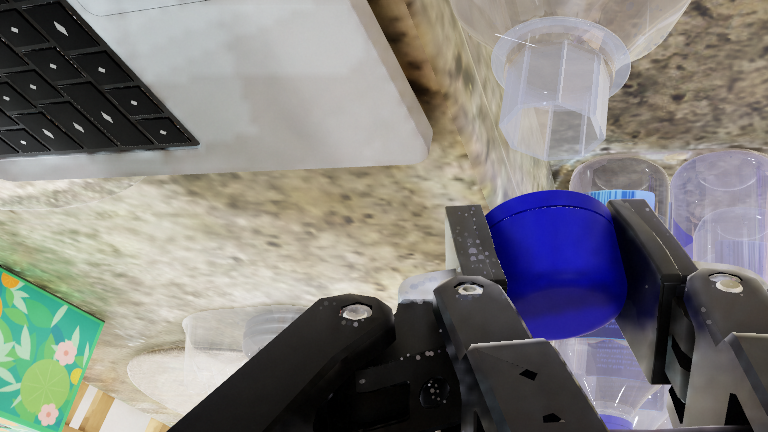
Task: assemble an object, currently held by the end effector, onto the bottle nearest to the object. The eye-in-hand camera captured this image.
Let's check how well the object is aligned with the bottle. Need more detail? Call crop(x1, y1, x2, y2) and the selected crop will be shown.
crop(410, 40, 760, 390)
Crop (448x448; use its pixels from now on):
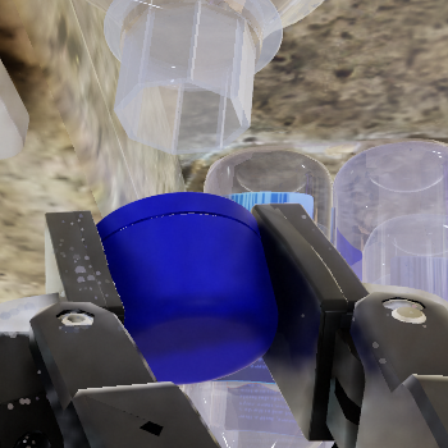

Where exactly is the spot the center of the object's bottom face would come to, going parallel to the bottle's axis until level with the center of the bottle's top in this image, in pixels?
(183, 124)

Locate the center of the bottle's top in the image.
(181, 118)

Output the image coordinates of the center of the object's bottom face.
(169, 243)

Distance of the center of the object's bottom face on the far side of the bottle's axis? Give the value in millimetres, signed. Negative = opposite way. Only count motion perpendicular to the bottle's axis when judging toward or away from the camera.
1.9

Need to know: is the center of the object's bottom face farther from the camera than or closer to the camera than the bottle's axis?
Farther

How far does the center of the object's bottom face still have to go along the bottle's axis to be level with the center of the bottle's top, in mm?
24.4 mm

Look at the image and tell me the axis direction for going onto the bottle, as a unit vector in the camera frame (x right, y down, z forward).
[0.20, -0.87, 0.46]

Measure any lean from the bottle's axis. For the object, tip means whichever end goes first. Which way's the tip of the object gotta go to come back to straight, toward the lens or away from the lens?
Toward

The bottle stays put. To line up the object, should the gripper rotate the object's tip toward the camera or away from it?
Rotate the tip 6° toward the camera.

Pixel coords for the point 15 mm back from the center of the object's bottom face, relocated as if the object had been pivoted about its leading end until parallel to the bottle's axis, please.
(160, 324)
